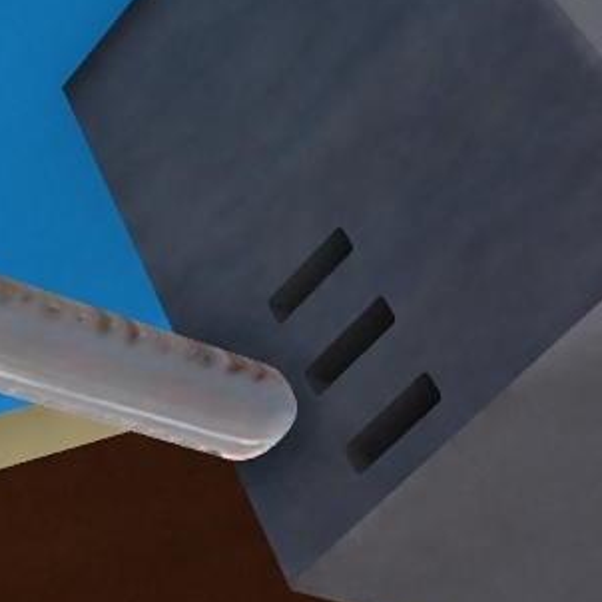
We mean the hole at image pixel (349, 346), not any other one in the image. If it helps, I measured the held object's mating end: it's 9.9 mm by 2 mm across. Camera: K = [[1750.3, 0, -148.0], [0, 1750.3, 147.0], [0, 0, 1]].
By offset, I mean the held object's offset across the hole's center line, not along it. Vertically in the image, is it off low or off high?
Low

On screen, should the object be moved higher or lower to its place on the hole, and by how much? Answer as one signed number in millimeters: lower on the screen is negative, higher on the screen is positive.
+9.2 mm

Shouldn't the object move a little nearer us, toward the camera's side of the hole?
Yes

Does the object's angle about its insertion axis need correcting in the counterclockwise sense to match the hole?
No.

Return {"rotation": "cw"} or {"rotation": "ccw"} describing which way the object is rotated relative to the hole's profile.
{"rotation": "ccw"}

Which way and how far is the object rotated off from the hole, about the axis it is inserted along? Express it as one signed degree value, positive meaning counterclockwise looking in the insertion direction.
+12°
